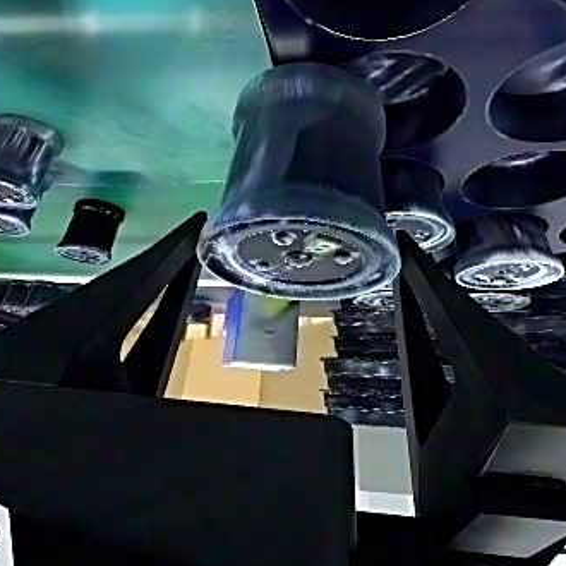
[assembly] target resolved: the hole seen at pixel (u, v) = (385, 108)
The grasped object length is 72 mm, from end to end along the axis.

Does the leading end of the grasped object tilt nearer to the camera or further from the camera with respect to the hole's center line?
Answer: further

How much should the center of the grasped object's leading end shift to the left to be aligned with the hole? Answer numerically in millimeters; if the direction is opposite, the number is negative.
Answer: -36

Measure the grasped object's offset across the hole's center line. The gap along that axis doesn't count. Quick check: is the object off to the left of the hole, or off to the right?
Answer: It's off to the left.

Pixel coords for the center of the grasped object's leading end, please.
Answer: (309, 120)

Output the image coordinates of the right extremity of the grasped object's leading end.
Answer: (384, 119)

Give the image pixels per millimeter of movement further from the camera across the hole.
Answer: 1.4

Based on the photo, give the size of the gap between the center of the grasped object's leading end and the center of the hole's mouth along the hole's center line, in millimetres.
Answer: 8 mm

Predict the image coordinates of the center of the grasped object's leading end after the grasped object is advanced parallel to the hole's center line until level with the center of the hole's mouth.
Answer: (310, 107)
